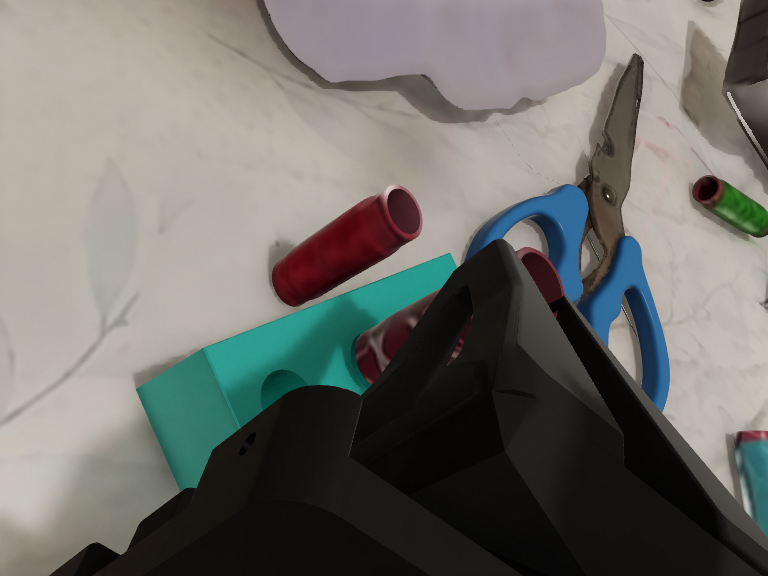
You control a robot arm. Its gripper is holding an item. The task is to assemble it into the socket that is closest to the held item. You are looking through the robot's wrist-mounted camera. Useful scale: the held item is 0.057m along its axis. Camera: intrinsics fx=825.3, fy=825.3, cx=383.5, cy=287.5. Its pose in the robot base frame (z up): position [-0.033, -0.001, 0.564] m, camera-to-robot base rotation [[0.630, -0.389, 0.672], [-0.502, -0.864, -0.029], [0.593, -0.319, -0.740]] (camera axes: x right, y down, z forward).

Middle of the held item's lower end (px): (376, 361)
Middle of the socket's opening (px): (375, 363)
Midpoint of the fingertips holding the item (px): (507, 279)
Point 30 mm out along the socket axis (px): (452, 330)
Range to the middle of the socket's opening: 21.1 cm
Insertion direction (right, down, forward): [-0.59, 0.32, 0.74]
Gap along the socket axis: 3.9 mm
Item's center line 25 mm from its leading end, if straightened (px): (441, 333)

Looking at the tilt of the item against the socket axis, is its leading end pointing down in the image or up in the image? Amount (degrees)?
Down, 1 deg

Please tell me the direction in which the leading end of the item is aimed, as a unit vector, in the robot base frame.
[0.00, -0.02, -1.00]

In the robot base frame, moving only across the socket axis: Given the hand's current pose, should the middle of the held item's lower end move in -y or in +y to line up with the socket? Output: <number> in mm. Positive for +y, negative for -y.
-0.9

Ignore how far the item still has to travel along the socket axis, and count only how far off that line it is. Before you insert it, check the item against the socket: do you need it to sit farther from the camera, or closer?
Farther

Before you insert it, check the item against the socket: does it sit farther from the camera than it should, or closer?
Closer

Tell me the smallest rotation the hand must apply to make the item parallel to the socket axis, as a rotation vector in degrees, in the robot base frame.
[1, 0, 0]
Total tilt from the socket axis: 1 deg
